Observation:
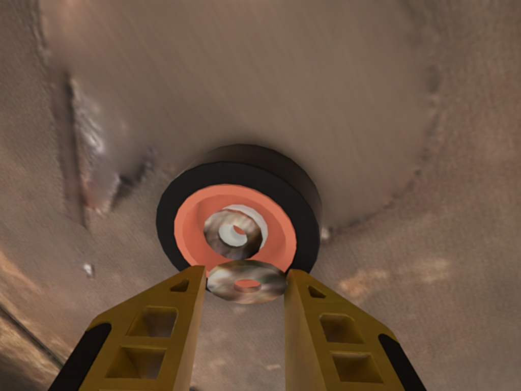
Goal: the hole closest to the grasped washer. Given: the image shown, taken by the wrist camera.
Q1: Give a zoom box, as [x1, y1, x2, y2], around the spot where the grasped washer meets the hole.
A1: [80, 111, 360, 391]
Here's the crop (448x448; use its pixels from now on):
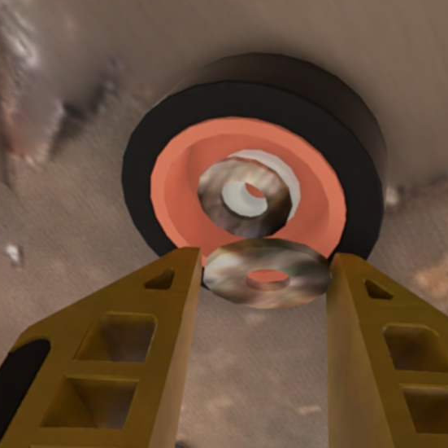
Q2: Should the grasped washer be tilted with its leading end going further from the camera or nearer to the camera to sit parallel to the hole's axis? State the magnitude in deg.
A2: further, 11°
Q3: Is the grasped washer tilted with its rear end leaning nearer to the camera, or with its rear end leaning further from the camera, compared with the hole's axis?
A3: further
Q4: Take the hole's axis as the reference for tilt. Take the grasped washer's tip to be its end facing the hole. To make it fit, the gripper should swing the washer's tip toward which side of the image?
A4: Right
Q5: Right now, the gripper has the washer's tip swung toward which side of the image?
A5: Left
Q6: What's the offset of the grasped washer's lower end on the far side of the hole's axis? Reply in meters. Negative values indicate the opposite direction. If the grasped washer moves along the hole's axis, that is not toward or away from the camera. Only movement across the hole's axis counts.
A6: 0.0043
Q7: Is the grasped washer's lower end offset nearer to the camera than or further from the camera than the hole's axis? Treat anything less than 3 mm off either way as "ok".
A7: further
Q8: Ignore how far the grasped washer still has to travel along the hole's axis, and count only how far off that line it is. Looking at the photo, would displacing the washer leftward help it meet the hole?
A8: Yes
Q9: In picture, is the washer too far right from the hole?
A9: Yes
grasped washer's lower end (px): (267,271)
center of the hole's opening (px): (243,208)
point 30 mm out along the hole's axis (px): (196,299)
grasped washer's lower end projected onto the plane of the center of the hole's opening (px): (280,238)
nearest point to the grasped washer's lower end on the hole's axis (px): (227,239)
